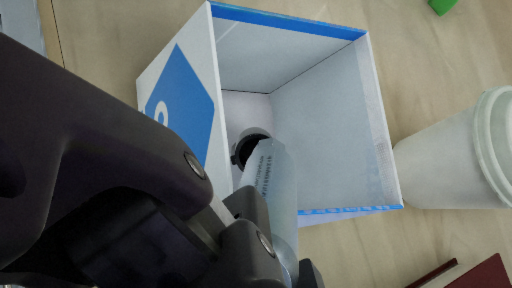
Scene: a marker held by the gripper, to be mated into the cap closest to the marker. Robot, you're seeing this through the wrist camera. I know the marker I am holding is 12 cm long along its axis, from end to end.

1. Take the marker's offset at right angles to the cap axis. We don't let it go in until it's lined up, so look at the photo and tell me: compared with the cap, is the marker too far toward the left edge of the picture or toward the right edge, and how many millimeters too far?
Toward the right edge, 5.6 mm
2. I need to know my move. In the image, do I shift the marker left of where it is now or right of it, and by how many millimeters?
Left of it, 5.6 mm
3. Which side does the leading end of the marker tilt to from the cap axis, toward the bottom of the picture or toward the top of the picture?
Up
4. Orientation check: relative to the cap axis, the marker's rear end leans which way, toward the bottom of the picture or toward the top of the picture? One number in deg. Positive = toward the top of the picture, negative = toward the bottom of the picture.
-5
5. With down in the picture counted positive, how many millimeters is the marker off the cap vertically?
-4.1 mm
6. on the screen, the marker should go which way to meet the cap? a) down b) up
a
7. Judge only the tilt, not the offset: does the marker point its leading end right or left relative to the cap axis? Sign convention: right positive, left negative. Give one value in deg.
6
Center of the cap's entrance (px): (256, 155)
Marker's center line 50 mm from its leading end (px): (264, 189)
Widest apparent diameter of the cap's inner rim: 35 px
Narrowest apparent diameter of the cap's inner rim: 34 px
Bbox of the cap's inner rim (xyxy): [239, 137, 274, 172]
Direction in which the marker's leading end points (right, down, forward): [0.07, -0.23, 0.97]
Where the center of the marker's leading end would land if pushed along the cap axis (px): (267, 147)
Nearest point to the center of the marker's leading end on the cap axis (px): (258, 163)
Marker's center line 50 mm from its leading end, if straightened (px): (278, 178)
